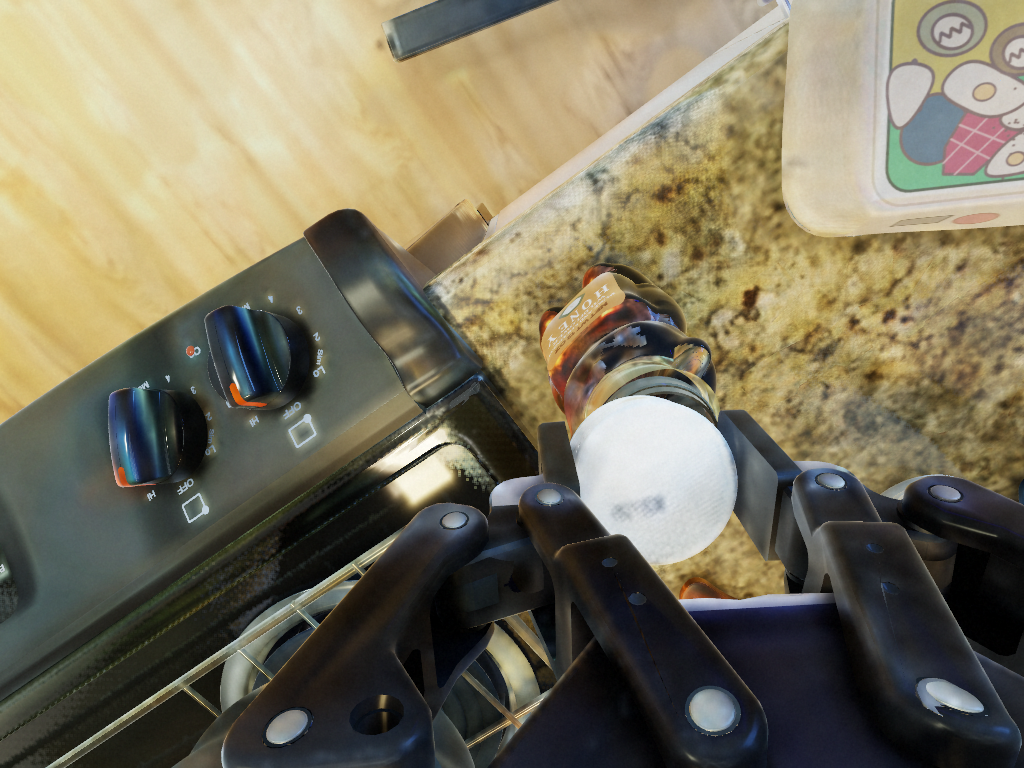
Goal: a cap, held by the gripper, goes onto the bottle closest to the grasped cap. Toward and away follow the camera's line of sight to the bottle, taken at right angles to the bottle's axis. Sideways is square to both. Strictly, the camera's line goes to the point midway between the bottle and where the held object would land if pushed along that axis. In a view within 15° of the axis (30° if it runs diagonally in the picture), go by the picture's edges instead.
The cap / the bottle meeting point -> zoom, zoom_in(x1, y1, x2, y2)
zoom_in(460, 310, 740, 590)
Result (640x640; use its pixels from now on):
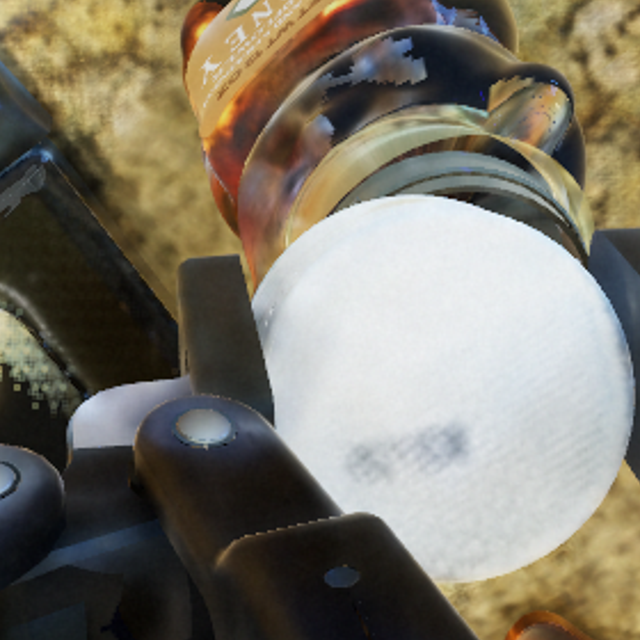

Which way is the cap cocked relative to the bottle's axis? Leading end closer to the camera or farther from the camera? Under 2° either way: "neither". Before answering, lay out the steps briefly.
Leading end at (411, 369)
10 mm back along its center line: (429, 383)
If it were straight, that would be at (428, 411)
The difference has a component of 23.0 px closer to the camera
At about 7.97 px/mm, that's 23.0 / 7.97 = 2.9 mm
Its back end leans asin(2.9 / 10) = 17° that way, so its leading end points farther from the camera
Answer: Farther
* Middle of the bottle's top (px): (461, 311)
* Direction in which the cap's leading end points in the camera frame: [0.00, -0.02, 1.00]
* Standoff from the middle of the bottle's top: 10.0 mm
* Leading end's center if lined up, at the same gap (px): (479, 347)
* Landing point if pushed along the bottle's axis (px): (396, 331)
